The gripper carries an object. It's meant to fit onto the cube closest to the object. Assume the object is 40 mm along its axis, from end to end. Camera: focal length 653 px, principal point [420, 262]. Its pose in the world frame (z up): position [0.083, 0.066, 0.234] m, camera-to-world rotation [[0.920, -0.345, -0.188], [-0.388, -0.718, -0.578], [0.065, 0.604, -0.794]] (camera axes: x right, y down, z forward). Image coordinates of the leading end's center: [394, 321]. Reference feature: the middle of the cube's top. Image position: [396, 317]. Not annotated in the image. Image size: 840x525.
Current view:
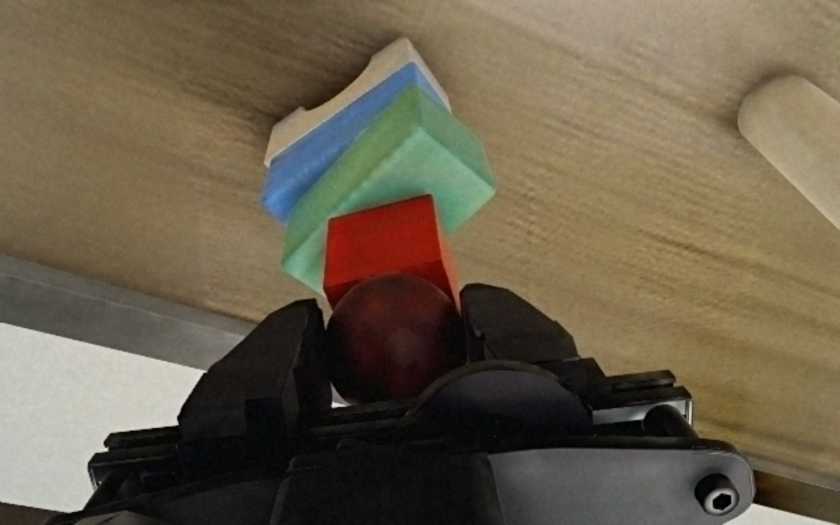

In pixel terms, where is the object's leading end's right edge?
[455, 317]

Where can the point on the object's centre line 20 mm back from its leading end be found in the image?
[397, 380]

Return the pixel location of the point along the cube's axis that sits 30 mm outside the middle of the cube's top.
[402, 416]

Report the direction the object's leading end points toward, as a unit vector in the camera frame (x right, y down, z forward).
[-0.07, -0.55, 0.83]

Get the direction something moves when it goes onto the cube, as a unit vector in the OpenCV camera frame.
[-0.06, -0.60, 0.79]

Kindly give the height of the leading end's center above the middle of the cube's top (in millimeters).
2 mm

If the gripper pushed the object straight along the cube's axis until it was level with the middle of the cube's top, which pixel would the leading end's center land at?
[394, 317]

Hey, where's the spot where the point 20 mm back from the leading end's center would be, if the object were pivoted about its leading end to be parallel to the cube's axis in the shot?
[397, 385]

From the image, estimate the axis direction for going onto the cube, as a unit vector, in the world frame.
[0.00, 0.00, -1.00]

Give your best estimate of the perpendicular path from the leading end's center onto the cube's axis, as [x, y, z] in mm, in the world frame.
[0.5, -0.3, 0.0]

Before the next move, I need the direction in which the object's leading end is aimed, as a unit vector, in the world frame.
[-0.03, -0.06, -1.00]

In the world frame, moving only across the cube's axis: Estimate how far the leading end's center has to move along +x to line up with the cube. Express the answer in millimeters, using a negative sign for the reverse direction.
+1

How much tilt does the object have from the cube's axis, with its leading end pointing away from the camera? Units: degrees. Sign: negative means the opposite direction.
+4

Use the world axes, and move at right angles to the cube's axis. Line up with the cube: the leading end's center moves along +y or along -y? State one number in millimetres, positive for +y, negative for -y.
0

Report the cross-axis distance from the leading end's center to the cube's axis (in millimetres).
1 mm
